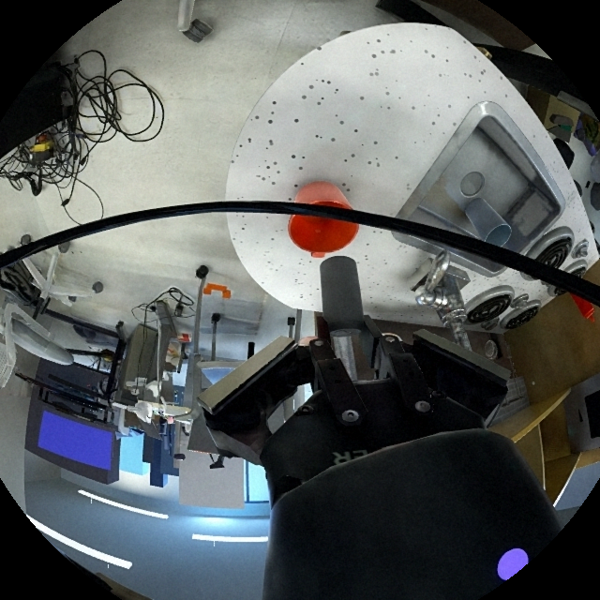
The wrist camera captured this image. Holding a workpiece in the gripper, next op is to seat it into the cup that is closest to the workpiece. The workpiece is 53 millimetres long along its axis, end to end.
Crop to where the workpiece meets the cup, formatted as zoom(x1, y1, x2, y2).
zoom(240, 190, 480, 430)
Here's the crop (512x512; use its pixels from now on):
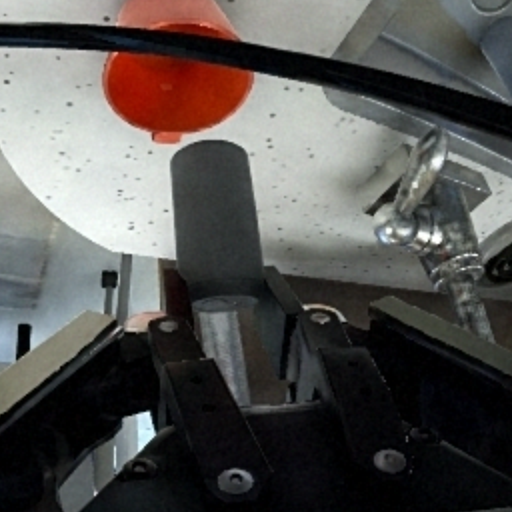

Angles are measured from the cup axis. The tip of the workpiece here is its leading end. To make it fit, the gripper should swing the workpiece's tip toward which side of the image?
Left

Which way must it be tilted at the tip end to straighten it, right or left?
left

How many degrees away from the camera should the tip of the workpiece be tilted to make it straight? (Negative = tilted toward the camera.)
10.4°

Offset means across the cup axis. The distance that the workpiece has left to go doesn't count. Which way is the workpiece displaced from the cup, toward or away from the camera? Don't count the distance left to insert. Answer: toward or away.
away

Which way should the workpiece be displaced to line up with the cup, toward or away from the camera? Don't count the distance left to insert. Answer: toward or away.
toward
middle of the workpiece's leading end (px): (208, 157)
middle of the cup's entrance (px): (179, 83)
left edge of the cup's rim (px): (109, 95)
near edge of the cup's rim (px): (167, 25)
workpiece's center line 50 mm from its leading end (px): (222, 294)
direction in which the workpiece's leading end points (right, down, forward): [-0.03, -0.92, 0.38]
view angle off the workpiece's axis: 59.5°
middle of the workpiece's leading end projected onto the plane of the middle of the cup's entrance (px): (198, 102)
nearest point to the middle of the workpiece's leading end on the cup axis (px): (187, 137)
